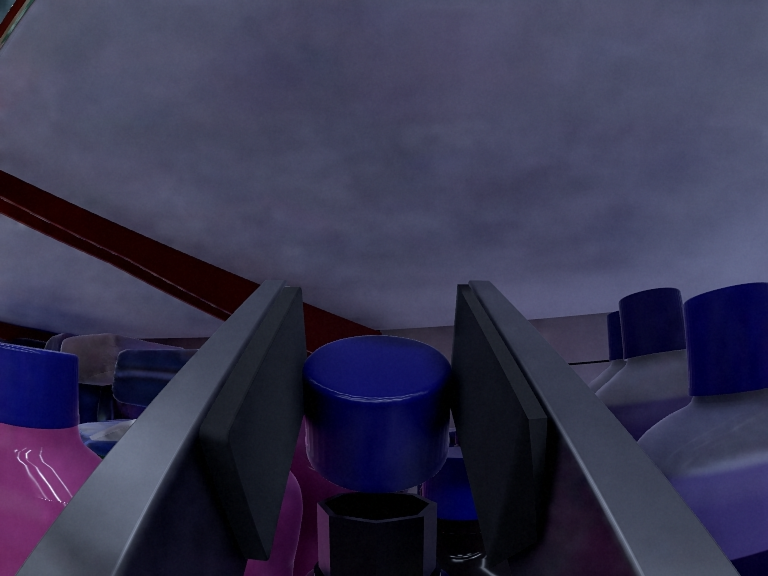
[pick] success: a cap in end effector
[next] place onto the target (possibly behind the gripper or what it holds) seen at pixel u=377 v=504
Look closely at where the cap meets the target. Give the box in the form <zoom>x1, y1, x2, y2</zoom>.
<zoom>290, 300, 560, 570</zoom>
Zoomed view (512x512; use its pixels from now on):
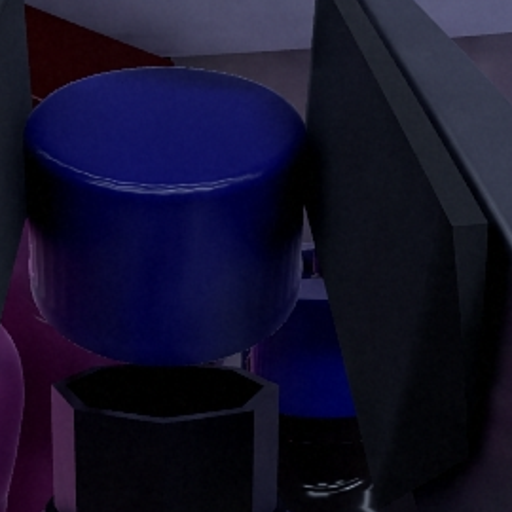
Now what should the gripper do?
Tilt the cap's top 31° to the far side, pivoting on its bottom. Move the cap 3.9 mm to the near side. Then slide it straight on.
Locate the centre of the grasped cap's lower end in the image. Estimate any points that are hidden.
[165, 275]
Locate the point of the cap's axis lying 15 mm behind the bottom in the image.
[165, 153]
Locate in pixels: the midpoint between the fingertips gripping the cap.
[165, 78]
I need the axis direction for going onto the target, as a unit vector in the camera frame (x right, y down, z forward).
[0.00, 0.97, -0.26]
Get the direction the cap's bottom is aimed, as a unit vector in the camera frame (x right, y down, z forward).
[-0.01, 0.96, 0.27]
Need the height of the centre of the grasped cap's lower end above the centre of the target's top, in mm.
11.5 mm
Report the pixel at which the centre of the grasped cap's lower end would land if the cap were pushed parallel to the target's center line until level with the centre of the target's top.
[165, 377]
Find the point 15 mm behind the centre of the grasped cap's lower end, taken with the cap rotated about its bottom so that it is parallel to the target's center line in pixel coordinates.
[166, 136]
